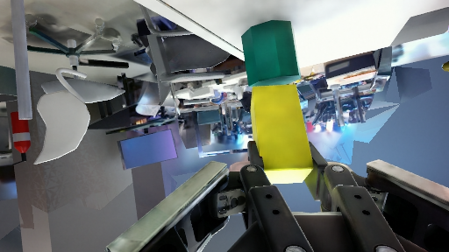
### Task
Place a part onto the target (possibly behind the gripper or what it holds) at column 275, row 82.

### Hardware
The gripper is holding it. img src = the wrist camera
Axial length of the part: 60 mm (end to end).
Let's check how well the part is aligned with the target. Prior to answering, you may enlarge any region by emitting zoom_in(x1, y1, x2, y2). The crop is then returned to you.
zoom_in(180, 40, 350, 210)
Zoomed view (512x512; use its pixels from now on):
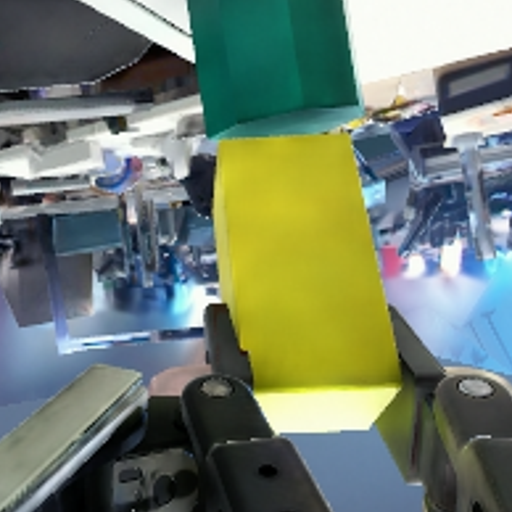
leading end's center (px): (276, 172)
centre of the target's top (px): (286, 128)
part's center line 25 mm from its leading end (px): (289, 263)
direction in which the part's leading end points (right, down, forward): [-0.03, -0.88, 0.48]
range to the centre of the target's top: 19.1 cm
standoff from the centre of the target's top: 11.2 mm
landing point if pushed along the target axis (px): (269, 127)
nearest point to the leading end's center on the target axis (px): (293, 172)
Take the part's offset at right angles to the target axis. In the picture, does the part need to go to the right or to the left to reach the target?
It needs to go to the right.
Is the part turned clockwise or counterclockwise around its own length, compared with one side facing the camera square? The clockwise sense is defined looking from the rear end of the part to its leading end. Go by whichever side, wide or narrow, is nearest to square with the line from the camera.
clockwise
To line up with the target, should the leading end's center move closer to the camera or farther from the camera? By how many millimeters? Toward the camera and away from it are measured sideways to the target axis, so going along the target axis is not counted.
Hard to tell from this view: probably between 3.0 mm closer and 13.0 mm farther. I'd look again from closer, or from another side.
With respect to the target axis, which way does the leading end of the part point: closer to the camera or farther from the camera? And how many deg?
27° farther
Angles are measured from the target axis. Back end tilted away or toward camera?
toward
